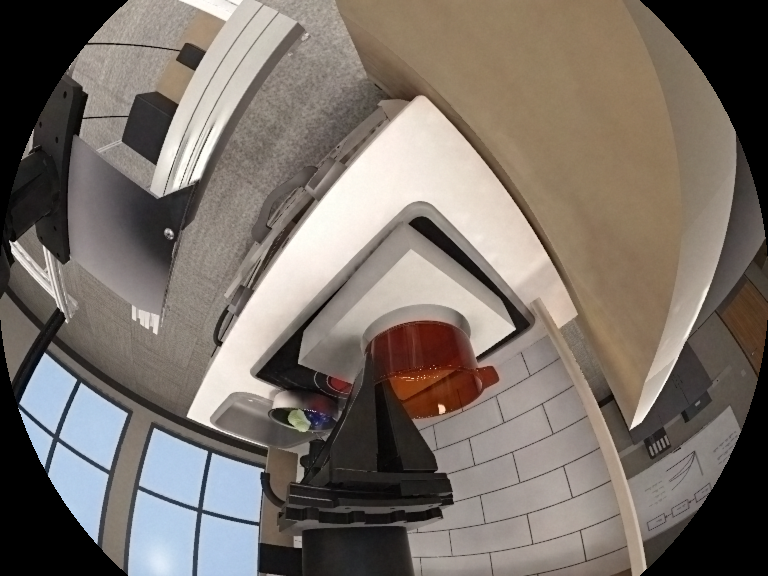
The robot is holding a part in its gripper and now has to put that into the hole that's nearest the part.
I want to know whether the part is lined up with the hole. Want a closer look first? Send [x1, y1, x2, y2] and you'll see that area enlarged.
[300, 260, 480, 440]
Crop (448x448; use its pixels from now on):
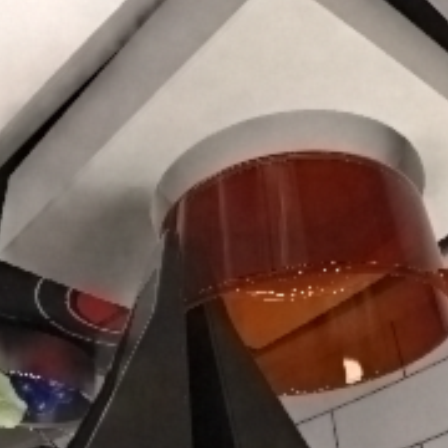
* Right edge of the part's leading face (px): (419, 208)
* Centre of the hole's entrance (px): (290, 210)
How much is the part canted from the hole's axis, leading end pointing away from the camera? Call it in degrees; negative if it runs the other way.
-2.3
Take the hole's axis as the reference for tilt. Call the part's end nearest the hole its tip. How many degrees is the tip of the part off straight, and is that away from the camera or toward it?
2.3°, toward the camera
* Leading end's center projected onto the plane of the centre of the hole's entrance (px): (291, 222)
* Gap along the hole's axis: 2.8 mm
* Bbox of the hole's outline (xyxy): [151, 109, 424, 282]
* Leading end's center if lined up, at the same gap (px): (291, 217)
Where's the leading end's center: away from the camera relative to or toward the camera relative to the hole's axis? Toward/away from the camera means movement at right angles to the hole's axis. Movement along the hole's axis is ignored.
Away
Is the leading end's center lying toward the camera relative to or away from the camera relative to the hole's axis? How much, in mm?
Away, 6.5 mm
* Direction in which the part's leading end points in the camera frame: [-0.03, -0.68, 0.73]
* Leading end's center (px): (292, 230)
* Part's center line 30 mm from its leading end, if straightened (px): (306, 316)
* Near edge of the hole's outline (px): (273, 113)
